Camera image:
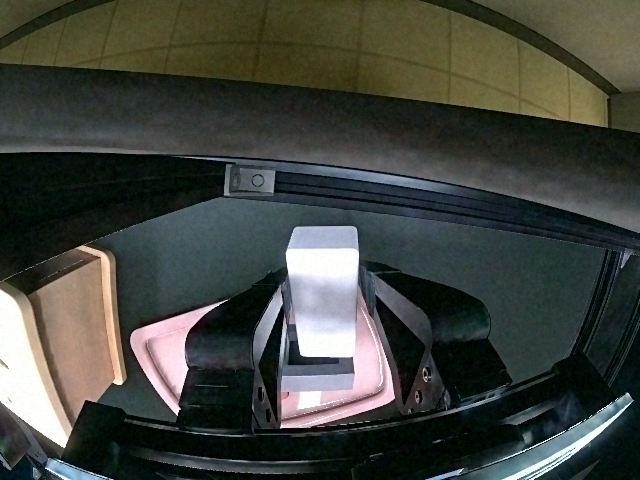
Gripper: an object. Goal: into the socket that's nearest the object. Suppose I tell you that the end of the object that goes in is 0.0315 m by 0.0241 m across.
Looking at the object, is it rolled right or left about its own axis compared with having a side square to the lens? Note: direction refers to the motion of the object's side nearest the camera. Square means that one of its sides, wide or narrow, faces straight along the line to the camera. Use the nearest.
Left

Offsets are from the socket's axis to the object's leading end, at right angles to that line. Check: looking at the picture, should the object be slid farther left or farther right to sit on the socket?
Farther left

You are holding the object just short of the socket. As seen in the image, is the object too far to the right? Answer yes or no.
Yes

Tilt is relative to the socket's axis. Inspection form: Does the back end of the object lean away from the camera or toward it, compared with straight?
The back end leans 7° away from the camera.

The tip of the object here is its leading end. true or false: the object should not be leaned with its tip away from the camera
false

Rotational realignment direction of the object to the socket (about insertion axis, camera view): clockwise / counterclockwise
counterclockwise

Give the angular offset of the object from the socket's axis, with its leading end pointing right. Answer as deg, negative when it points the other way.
0

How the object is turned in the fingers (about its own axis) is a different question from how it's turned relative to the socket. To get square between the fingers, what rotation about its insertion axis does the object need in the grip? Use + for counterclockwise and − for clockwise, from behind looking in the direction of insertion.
8°

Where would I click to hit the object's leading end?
(328, 342)

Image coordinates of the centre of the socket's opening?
(312, 347)

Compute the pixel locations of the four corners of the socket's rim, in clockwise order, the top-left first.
(287, 331), (337, 330), (340, 363), (285, 365)

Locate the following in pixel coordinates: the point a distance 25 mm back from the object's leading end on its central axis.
(327, 313)

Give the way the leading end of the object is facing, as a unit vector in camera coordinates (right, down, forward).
[0.05, 0.87, 0.49]

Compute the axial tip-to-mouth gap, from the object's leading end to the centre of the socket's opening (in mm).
4.5 mm

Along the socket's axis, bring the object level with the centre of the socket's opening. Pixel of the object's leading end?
(328, 346)

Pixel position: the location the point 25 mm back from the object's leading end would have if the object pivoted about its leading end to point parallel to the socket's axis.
(327, 317)

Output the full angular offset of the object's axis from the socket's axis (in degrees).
7°

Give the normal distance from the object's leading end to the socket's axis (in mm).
9.8 mm
